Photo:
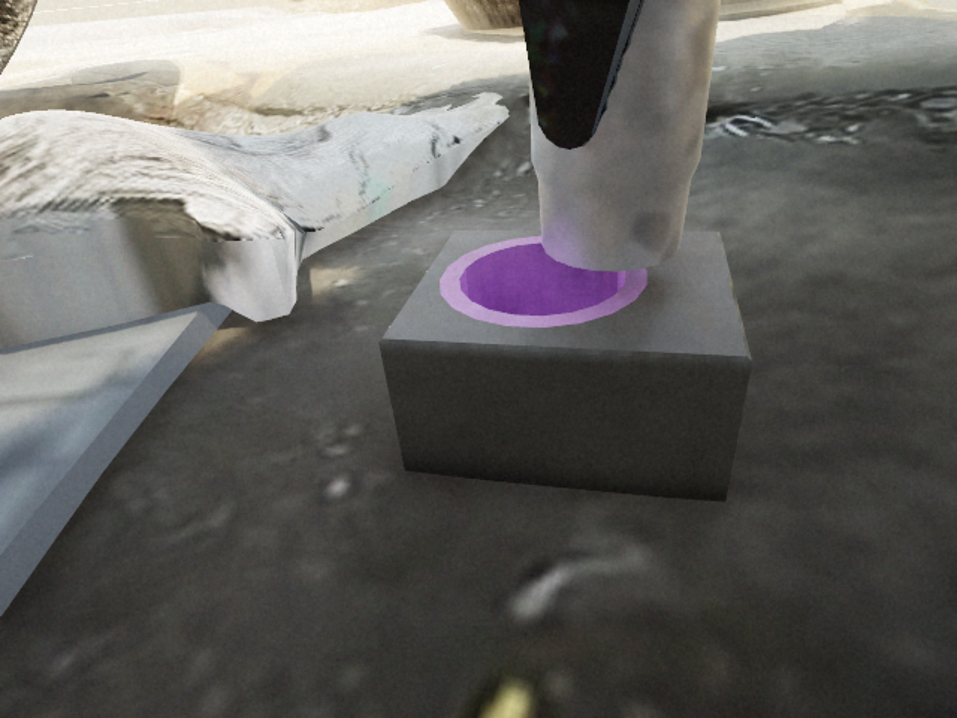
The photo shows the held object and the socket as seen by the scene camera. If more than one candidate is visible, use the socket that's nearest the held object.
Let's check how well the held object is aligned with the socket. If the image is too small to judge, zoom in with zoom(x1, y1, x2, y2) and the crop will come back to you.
zoom(360, 0, 870, 510)
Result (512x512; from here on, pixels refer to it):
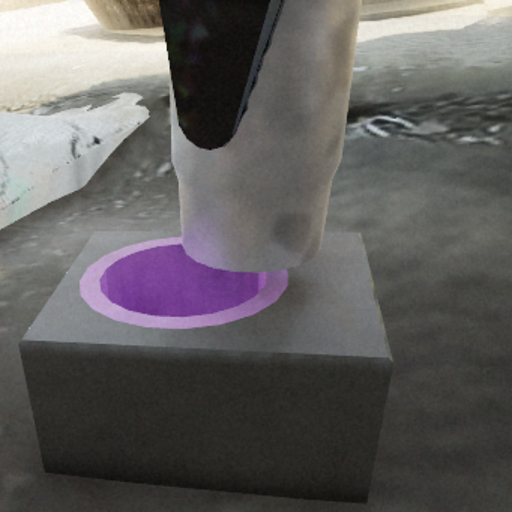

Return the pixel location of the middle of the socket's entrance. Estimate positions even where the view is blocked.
(181, 276)

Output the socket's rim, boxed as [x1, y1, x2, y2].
[100, 243, 266, 316]

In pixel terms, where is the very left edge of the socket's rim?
(100, 278)

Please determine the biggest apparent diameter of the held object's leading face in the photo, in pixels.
138

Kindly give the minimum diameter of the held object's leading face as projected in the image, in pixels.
55

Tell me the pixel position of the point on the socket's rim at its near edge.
(177, 317)

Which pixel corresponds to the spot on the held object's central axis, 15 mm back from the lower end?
(254, 157)

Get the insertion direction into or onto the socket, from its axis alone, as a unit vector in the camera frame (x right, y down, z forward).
[0.09, 0.83, 0.54]

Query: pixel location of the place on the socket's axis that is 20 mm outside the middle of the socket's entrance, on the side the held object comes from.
(178, 169)

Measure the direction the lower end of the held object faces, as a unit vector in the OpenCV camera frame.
[0.07, 0.83, 0.56]

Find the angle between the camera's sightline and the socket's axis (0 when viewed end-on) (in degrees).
64

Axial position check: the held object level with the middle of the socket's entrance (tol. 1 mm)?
no

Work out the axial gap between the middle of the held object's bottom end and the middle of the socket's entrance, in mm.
7

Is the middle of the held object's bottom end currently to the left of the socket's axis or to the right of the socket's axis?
right

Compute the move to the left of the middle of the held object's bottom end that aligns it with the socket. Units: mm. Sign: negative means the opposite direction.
12

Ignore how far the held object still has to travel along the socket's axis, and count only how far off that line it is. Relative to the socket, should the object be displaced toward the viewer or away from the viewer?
Away from the viewer

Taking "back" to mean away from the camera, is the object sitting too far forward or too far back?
too far forward
